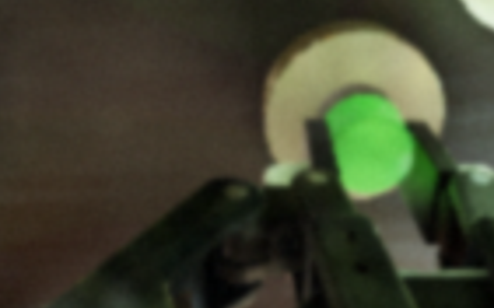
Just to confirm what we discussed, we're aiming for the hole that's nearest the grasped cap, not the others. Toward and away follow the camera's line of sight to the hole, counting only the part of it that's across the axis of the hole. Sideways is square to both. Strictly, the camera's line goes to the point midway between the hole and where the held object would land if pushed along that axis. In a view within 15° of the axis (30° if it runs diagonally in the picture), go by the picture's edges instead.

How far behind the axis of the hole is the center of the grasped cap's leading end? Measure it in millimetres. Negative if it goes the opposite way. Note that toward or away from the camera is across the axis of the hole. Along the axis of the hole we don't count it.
-1.6

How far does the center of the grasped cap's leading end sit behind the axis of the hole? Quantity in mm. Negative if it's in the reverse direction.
-1.6

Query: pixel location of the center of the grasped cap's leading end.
[360, 130]

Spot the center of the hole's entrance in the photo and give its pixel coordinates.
[355, 121]

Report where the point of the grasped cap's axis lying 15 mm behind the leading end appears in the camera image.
[369, 152]

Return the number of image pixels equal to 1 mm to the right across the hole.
3.0

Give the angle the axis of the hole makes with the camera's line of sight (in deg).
24 deg

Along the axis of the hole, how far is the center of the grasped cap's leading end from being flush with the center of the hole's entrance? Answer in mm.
Hard to tell from this far: roughly 2 to 21 mm. A closer look would help.

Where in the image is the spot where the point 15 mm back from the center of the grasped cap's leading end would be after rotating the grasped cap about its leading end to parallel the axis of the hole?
[370, 151]

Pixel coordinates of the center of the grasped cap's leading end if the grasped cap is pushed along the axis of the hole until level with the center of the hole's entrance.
[354, 117]
